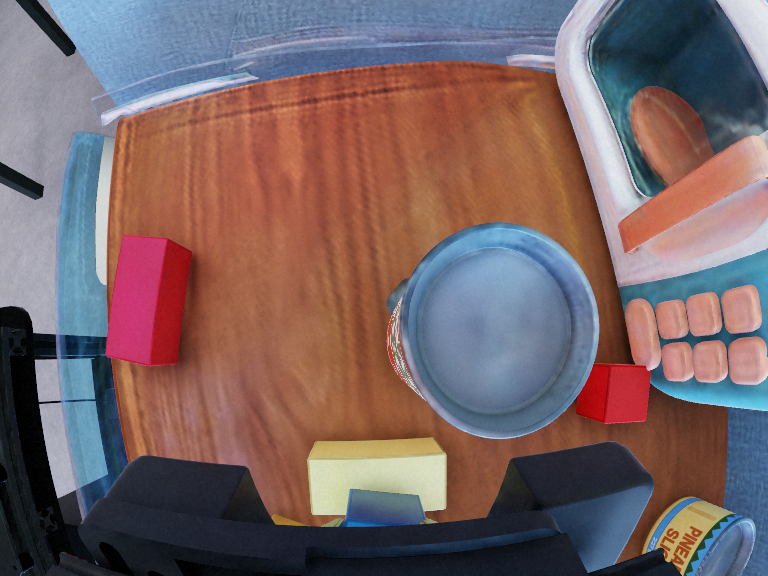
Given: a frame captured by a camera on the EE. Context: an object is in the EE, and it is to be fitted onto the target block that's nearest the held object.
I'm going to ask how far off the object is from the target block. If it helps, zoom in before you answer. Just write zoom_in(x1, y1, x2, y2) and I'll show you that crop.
zoom_in(260, 336, 500, 576)
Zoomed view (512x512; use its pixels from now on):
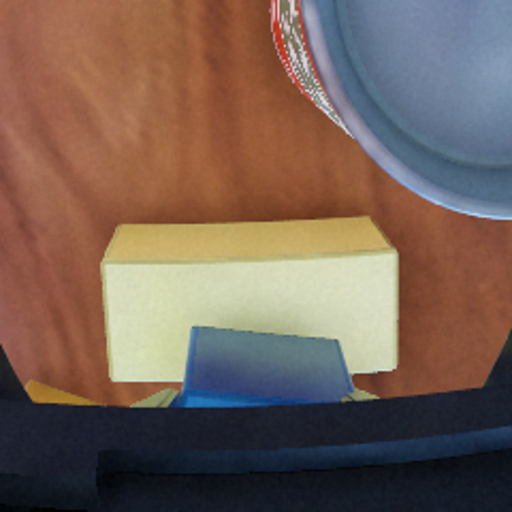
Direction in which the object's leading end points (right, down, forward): [-0.03, 0.09, 1.00]
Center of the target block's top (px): (252,321)
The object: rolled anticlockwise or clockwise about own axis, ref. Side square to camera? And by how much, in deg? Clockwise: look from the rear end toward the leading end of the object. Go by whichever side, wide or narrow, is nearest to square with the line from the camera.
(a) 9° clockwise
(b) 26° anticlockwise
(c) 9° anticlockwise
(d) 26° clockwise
a
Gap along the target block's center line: 8.6 mm
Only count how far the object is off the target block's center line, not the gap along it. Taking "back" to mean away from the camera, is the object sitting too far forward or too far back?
too far back
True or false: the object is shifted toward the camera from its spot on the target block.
False
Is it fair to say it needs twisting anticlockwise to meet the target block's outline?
Yes
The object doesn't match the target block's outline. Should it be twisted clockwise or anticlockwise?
anticlockwise
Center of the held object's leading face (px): (256,395)
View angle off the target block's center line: 22°
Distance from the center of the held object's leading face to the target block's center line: 13.4 mm
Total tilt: 3°
